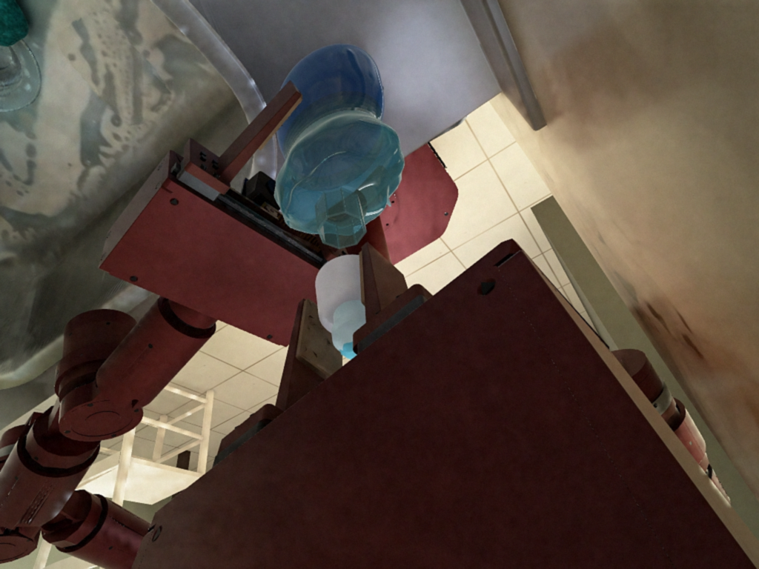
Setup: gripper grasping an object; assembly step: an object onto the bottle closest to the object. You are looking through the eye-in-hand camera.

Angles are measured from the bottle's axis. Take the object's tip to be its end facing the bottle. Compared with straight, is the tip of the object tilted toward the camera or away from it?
The tip is tilted 9° away from the camera.

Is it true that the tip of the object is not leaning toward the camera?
Yes
